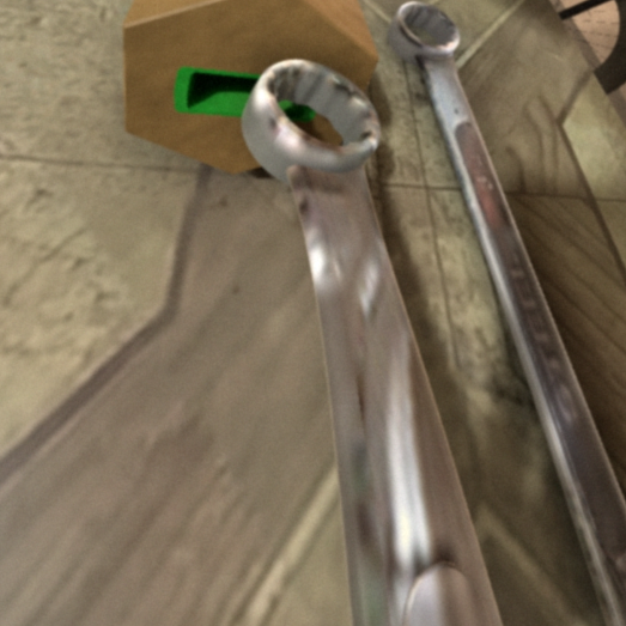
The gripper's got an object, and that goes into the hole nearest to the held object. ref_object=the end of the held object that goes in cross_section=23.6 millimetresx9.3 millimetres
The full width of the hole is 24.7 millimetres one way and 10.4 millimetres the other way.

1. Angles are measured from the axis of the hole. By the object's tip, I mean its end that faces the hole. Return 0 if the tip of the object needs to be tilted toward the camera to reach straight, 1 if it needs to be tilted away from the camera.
0

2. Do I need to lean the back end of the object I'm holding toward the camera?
No.

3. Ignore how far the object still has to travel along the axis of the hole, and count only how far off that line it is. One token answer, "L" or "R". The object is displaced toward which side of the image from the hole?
R

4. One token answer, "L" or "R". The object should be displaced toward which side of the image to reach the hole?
L

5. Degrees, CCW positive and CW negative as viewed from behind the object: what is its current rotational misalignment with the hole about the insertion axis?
-12°

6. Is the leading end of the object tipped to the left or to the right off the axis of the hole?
left

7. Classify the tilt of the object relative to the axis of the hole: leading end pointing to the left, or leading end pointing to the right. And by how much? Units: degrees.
left, 2 deg

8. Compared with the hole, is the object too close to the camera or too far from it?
Too close

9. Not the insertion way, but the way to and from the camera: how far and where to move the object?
5 mm farther from the camera
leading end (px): (304, 77)
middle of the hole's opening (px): (251, 96)
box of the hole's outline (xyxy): [185, 71, 315, 118]
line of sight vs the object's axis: 41 deg
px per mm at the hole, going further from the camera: 3.5

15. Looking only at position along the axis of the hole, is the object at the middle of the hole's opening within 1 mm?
yes
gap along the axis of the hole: 1 mm
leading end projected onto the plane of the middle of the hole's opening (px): (304, 74)
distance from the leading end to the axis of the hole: 12 mm
